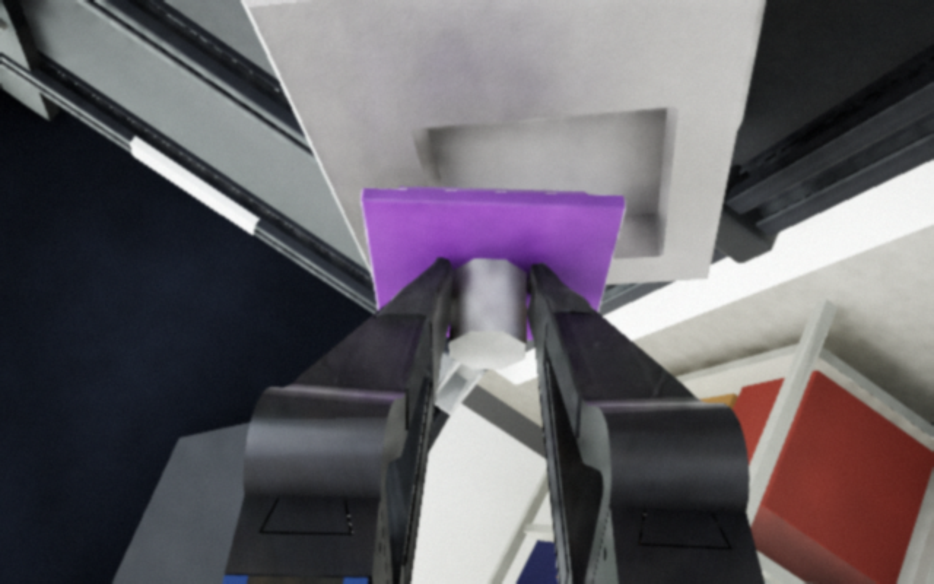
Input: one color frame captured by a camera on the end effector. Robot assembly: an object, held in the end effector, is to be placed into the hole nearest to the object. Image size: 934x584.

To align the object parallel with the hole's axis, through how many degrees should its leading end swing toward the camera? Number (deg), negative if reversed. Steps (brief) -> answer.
If it were straight, the object would be seen about 56° from end-on
It's seen about 53° from end-on
Its tail end leans 56 - 53 = 3° toward the camera, so its leading end points away from the camera
=> 3

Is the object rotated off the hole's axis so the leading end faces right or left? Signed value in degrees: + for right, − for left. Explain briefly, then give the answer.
Leading end at [489, 244]
20 mm back along its center line: [488, 318]
If it were straight, that would be at [488, 321]
The difference has a component of 0.3 px left
At about 4.66 px/mm, that's 0.3 / 4.66 = 0.1 mm
Its tail end leans asin(0.1 / 20) = 0° that way
=> 0

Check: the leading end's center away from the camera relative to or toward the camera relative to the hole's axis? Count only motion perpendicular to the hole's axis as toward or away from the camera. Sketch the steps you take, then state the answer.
Leading end at [489, 244], hole at [549, 199]
Gap along the axis ≈ 16.2 mm
Pushed straight in, it lands at [490, 187]
Its miss has a component of 12.5 px toward the camera
Scale that way ≈ 2.56 px/mm
Offset = 12.5 / 2.56 = 4.9 mm
=> toward

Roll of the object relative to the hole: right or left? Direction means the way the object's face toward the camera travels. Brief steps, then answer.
Across its leading end, its midline runs from [401, 241] to [578, 246]
Matched to the hole, that would run from [403, 249] to [578, 238]
So it's rolled about 9° right
=> right
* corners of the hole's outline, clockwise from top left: [409, 128], [678, 106], [663, 256], [452, 268]
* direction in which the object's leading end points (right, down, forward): [0.03, -0.83, 0.55]
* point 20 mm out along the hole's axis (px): [551, 269]
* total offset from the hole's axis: 14.9 mm
